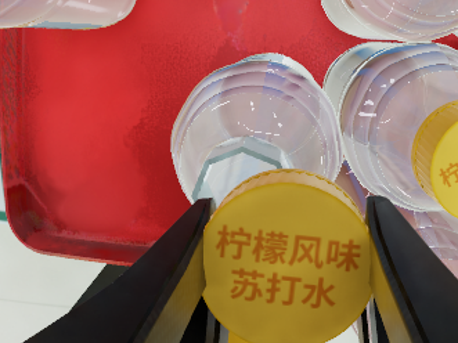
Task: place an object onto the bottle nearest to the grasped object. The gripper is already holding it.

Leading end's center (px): [288, 245]
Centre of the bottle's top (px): [243, 197]
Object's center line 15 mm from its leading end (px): [286, 265]
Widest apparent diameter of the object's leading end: 159 px
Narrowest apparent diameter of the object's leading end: 150 px
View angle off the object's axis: 13°
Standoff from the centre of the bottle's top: 27.8 mm
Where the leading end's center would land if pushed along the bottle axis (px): [288, 203]
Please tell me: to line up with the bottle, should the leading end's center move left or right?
Left
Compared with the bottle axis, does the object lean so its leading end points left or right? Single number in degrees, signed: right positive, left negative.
+2
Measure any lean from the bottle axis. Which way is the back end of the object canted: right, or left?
It's canted left.
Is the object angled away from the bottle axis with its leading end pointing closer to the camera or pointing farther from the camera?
Farther
